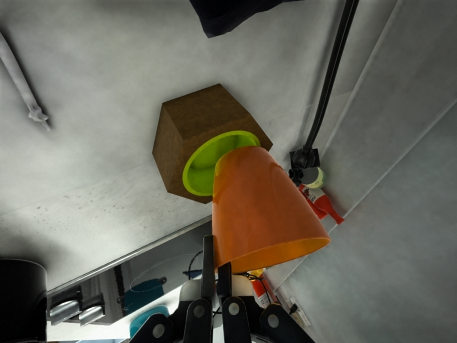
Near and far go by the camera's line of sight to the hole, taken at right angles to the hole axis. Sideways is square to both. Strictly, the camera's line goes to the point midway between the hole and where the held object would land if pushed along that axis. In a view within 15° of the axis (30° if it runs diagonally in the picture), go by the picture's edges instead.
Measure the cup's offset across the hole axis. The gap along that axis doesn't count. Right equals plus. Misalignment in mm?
14.8 mm
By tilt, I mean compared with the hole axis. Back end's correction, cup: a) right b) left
a
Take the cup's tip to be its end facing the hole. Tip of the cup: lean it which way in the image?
Left
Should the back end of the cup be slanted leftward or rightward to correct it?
It should be slanted rightward.
